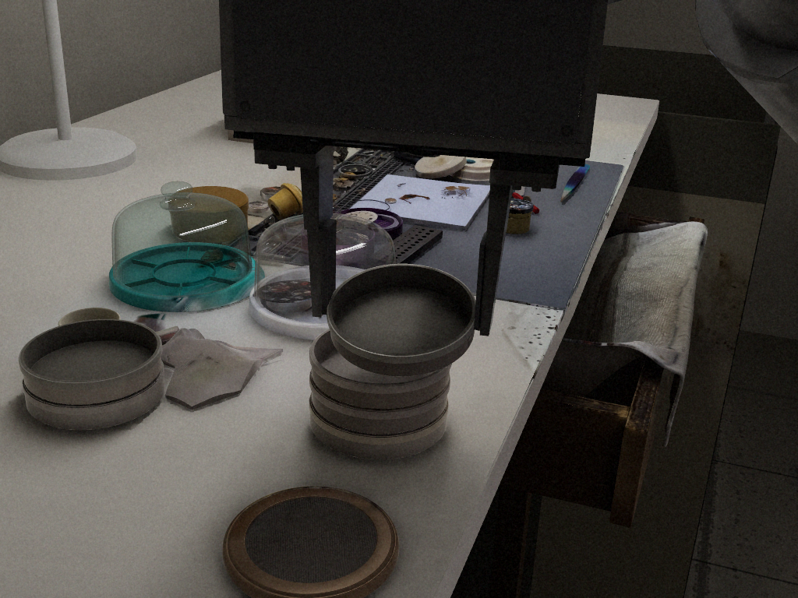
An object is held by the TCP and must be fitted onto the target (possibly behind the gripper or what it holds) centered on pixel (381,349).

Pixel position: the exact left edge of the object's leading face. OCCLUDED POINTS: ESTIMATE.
(330, 329)

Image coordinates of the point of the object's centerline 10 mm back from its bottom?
(402, 312)

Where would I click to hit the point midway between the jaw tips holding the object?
(402, 317)

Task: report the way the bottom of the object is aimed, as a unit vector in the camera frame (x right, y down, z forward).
[0.02, 0.79, 0.61]

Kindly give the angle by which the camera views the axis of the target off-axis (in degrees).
61.9

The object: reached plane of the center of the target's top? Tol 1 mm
No

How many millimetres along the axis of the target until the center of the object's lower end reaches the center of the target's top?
17 mm

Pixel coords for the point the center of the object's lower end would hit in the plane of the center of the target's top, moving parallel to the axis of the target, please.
(401, 360)

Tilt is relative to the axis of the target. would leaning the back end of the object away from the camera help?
yes

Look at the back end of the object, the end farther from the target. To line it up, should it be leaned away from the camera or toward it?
Away

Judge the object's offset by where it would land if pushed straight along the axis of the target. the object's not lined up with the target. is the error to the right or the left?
to the right

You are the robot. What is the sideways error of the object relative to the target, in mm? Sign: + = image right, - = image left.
+10 mm

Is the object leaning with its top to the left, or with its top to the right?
Top to the left

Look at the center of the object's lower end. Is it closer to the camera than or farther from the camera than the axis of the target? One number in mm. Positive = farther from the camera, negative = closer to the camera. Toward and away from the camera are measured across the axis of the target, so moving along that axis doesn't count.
-10

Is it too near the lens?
Yes

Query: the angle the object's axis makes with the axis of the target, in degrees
13.0
